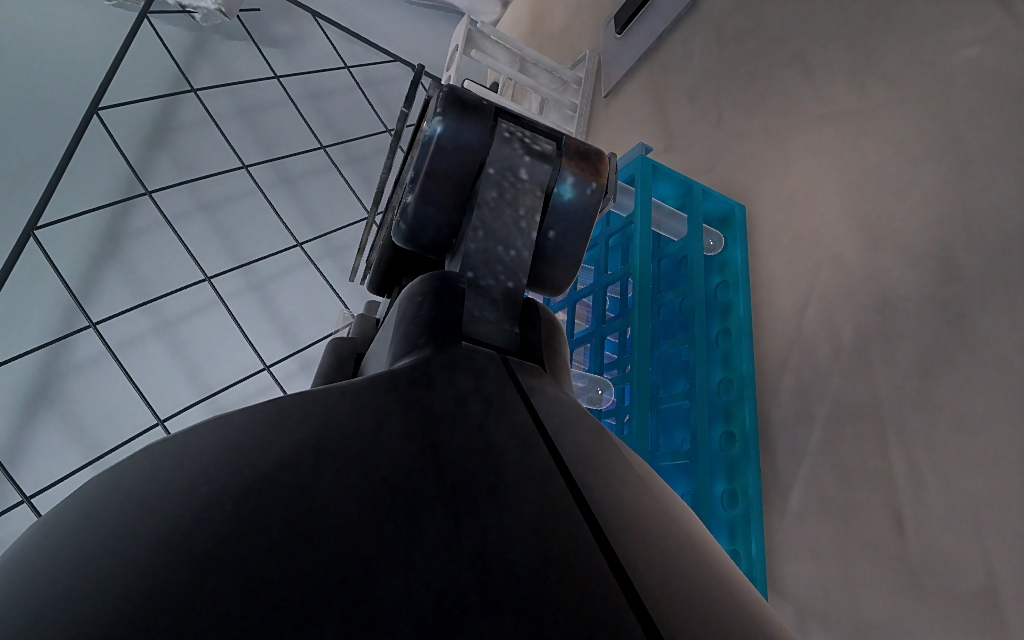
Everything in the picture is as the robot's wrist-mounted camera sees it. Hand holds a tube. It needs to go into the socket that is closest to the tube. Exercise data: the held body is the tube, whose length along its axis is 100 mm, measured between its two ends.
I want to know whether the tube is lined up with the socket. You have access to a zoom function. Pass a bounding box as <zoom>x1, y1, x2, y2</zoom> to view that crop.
<zoom>530, 320, 700, 490</zoom>
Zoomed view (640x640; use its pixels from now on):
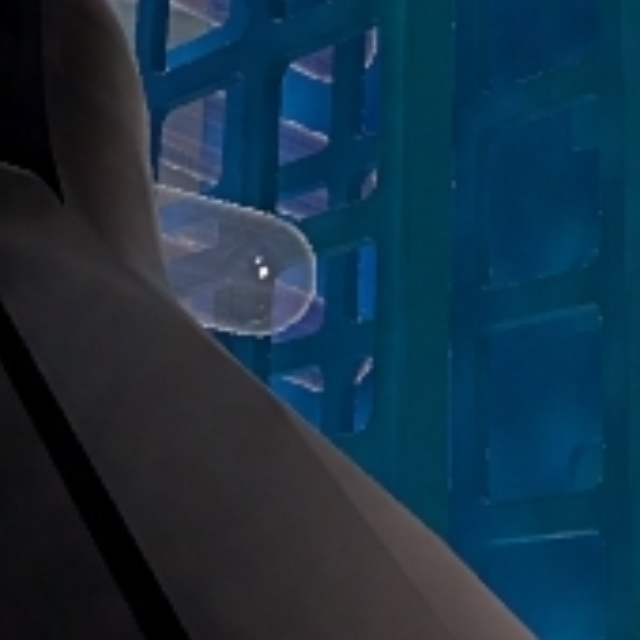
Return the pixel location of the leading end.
[304, 286]
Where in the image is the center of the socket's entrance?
[310, 344]
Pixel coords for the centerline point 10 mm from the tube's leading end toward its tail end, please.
[219, 265]
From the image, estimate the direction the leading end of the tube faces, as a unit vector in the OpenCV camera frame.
[0.87, 0.26, 0.42]
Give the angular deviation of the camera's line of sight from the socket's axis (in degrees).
53 deg
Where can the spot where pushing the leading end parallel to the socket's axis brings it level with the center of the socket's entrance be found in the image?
[323, 291]
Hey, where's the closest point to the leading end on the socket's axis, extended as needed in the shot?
[290, 339]
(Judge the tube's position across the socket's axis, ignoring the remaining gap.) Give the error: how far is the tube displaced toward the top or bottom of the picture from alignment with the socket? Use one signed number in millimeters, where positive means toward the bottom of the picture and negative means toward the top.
-5.3 mm
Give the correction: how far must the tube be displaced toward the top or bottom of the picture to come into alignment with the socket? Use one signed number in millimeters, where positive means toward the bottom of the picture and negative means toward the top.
+5.3 mm
